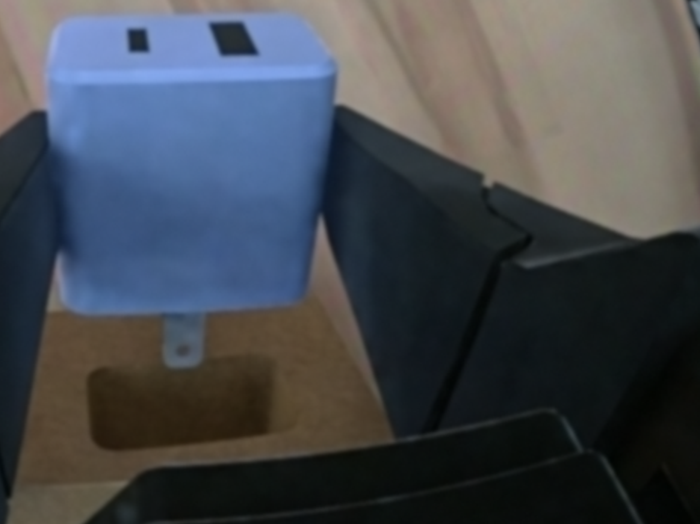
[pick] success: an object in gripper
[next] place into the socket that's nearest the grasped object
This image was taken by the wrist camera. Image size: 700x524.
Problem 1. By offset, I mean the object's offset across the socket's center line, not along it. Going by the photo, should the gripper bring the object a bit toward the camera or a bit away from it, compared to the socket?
A bit away from the camera, 6 mm.
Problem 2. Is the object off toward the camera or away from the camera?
toward the camera
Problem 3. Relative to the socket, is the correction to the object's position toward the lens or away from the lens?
Away from the lens
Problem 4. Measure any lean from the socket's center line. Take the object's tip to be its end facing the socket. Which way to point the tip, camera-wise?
Toward the camera.
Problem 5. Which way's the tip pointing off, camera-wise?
Away from the camera.
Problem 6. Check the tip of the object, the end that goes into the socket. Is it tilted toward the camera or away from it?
Away from it
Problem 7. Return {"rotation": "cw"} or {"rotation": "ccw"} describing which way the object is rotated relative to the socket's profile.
{"rotation": "cw"}
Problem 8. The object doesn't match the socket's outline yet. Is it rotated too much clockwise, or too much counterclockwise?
It's rotated too much clockwise.
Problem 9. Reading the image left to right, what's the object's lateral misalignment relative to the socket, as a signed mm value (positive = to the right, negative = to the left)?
-3 mm
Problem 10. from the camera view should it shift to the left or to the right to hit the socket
to the right
